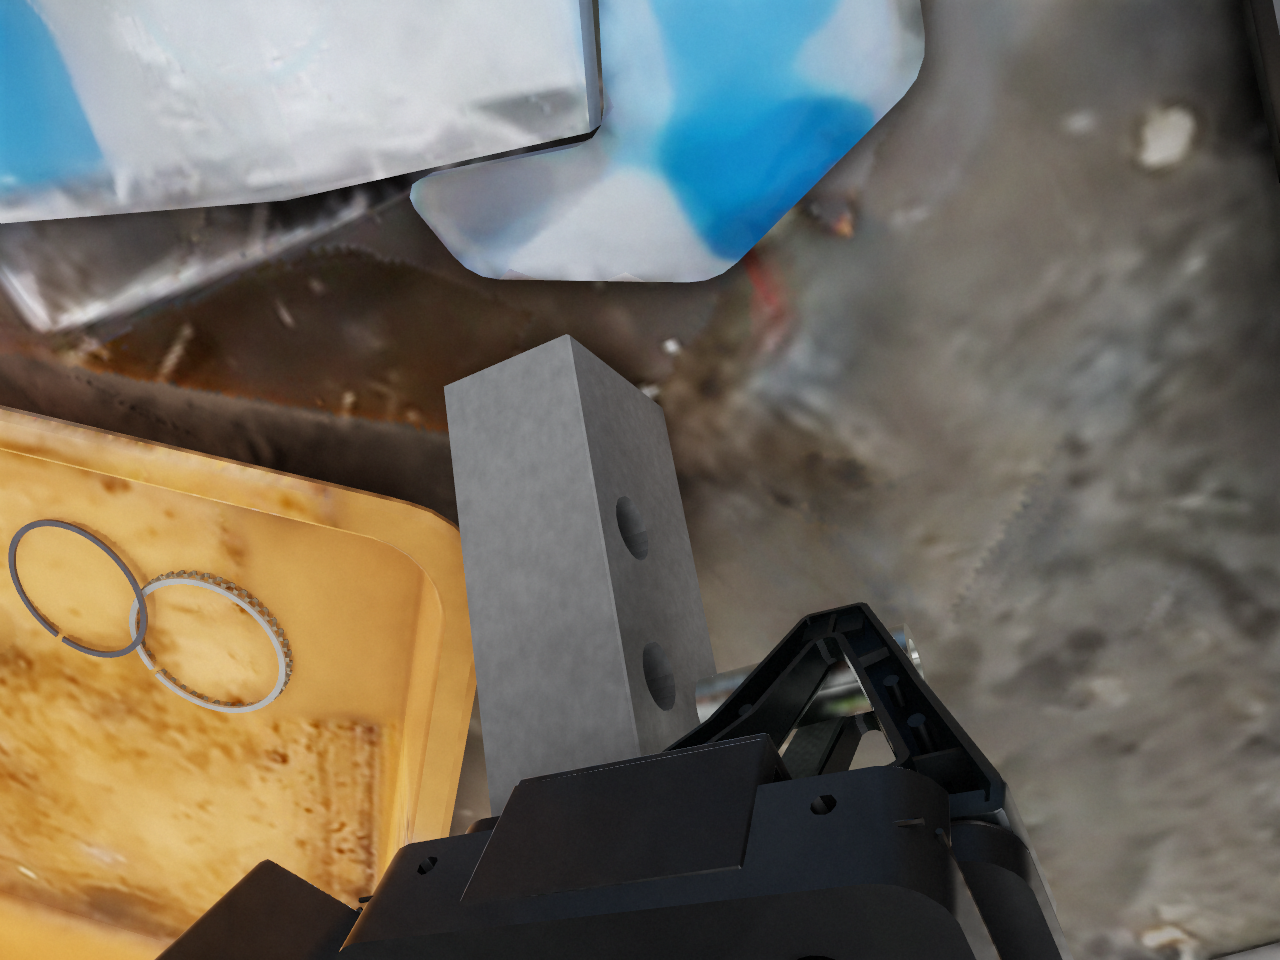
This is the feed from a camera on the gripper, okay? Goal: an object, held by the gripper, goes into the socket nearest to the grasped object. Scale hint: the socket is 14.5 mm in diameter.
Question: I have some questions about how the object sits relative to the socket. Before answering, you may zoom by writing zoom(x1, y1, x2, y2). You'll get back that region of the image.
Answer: zoom(580, 540, 890, 850)
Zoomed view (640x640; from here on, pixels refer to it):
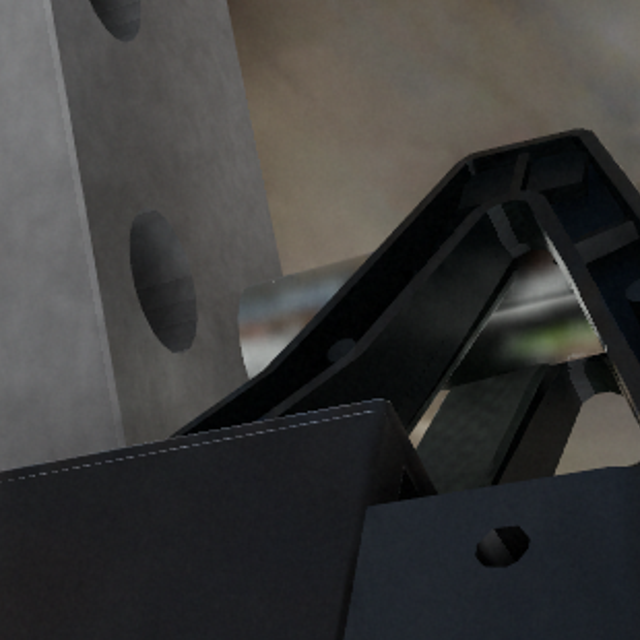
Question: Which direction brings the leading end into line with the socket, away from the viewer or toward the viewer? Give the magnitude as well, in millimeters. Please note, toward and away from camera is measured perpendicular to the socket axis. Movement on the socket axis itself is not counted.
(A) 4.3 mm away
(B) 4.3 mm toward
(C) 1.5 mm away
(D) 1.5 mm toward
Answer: D
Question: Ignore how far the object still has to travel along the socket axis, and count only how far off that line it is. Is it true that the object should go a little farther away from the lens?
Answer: No
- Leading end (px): (269, 356)
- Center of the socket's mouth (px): (164, 279)
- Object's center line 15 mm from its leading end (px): (413, 319)
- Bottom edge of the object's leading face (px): (288, 428)
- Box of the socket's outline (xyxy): [129, 207, 197, 354]
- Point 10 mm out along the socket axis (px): (255, 255)
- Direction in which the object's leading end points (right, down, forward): [-0.88, 0.32, 0.34]
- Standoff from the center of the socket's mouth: 8.1 mm
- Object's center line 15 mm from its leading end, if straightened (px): (413, 320)
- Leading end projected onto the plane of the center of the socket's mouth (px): (194, 375)
